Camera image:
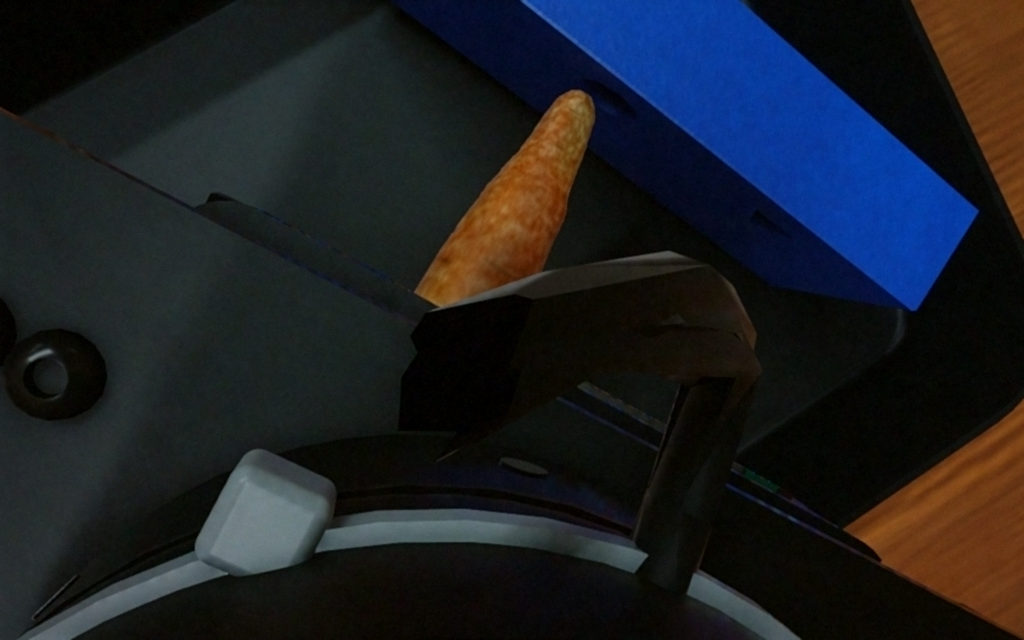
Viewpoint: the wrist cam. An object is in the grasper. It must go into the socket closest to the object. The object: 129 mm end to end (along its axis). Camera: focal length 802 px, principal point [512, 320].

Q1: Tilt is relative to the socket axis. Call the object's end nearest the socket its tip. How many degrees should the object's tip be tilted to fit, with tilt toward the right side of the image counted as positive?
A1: 5°
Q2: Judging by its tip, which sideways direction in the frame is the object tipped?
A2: Left
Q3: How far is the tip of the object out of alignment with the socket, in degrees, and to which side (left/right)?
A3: 5 degrees, left
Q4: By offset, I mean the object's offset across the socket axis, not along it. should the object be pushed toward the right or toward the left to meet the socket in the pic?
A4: toward the right
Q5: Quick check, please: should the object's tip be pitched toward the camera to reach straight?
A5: Yes
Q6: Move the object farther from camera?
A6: Yes
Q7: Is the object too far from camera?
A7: No
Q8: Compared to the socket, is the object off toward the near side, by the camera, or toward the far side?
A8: Toward the near side, 6.7 mm.
